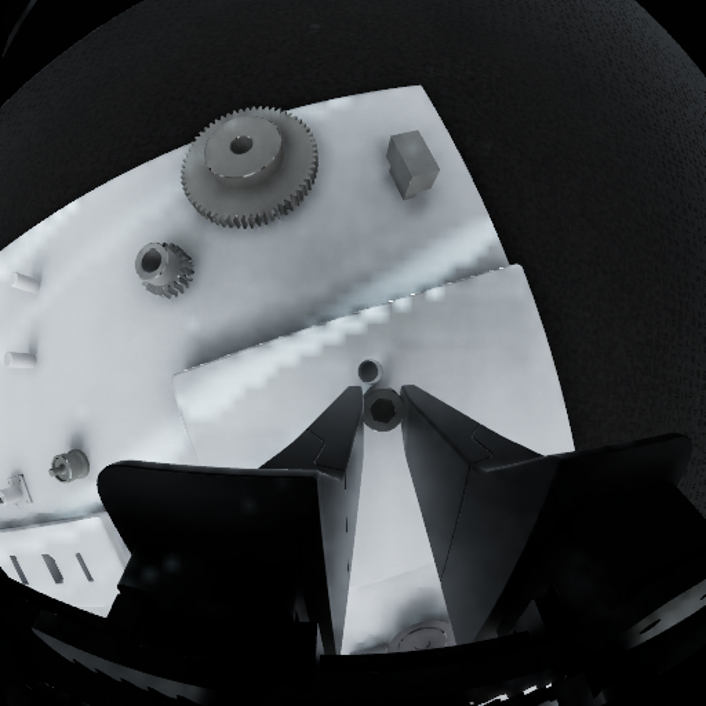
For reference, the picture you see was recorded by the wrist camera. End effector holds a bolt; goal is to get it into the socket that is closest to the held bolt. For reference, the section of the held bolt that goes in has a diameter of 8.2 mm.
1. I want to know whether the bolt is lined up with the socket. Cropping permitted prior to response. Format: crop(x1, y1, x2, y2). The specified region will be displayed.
crop(300, 330, 440, 470)
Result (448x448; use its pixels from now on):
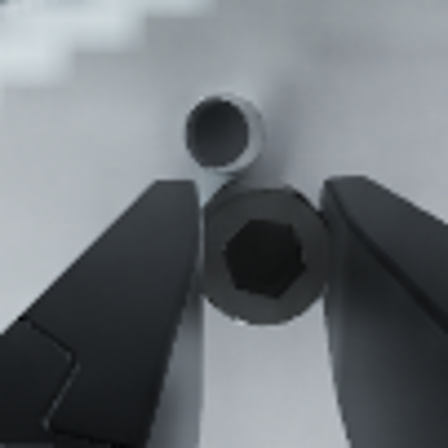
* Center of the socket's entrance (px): (224, 132)
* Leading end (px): (243, 213)
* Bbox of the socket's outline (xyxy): [185, 93, 263, 171]
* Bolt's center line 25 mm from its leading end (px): (261, 251)
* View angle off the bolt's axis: 9°
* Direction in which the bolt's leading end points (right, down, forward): [0.00, -0.02, 1.00]

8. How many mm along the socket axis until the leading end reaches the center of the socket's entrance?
Hard to tell when looking along the axis: roughly 0 to 10 mm. A side view would help.
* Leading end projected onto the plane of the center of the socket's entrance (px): (242, 213)

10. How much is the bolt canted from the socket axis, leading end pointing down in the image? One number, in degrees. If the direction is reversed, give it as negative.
-5

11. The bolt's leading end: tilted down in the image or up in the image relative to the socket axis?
Up

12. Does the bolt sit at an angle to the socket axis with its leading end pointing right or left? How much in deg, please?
Right, 2°

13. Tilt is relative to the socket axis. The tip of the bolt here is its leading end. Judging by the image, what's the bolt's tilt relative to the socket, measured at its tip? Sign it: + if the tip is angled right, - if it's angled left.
2°

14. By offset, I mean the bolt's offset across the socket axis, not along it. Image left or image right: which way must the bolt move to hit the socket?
Image left

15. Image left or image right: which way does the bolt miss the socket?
Image right

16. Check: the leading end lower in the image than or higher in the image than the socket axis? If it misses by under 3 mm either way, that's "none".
Lower

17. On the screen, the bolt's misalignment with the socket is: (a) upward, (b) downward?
(b) downward
